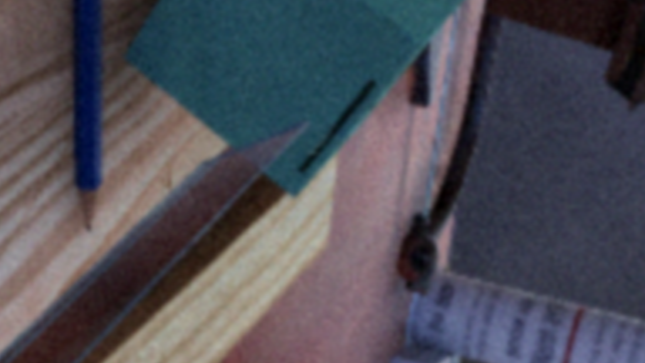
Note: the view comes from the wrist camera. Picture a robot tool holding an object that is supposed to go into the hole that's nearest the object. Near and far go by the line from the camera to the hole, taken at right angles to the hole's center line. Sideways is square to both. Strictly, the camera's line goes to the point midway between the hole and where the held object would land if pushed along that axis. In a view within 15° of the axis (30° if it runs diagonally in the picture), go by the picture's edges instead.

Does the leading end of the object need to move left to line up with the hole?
no
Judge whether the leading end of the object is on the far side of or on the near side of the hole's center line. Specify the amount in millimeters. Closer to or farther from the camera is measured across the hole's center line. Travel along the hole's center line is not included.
8.8 mm to the far side
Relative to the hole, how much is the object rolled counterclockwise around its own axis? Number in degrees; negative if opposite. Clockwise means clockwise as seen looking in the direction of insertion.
-26
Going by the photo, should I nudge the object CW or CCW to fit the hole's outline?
Nudge it 26° CCW.
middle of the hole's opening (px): [335, 128]
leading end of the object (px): [254, 142]
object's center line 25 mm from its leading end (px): [213, 183]
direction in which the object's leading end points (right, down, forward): [0.50, -0.43, 0.75]
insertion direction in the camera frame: [0.50, -0.42, 0.75]
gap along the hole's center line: 17.9 mm
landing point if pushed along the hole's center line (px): [281, 117]
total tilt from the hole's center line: 1°
